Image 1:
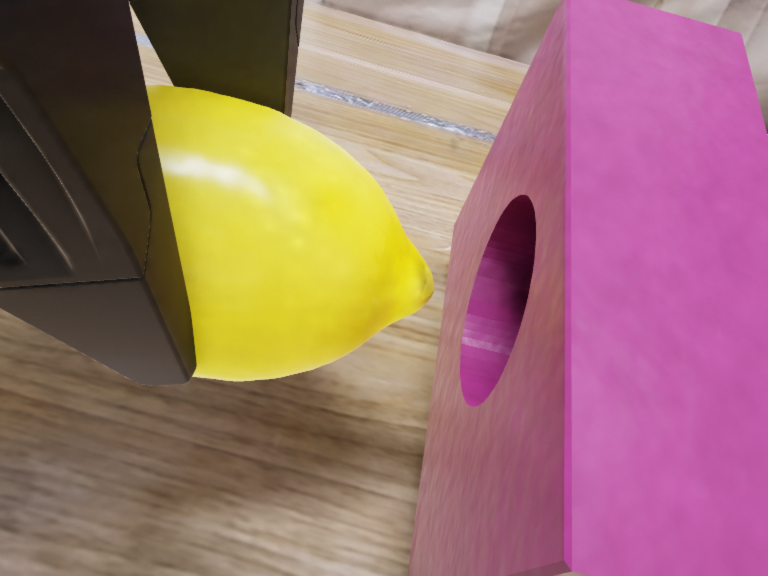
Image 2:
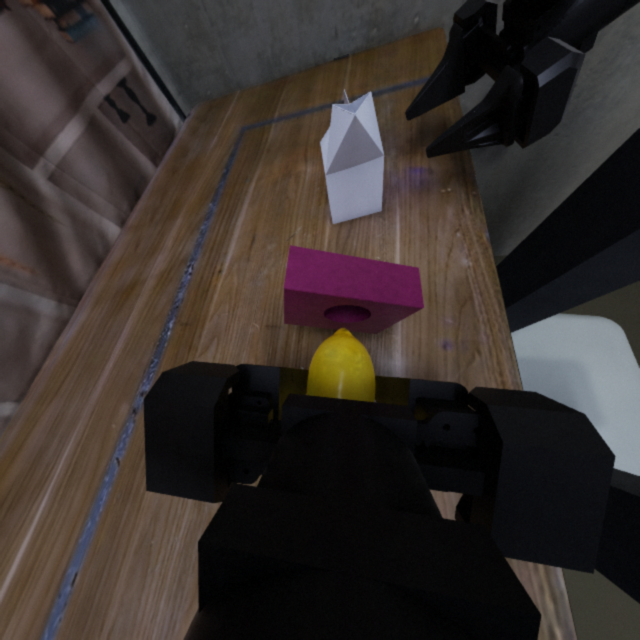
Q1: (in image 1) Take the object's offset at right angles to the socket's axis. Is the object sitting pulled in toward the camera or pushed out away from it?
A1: Pushed out away from the camera, 5 mm.

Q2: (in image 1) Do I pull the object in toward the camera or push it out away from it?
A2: Pull it in toward the camera, 5 mm.

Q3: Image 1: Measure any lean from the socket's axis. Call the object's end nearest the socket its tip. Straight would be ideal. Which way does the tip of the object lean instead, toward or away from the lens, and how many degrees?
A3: Toward the lens, 2.2°

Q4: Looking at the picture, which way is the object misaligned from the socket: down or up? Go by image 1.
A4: Down
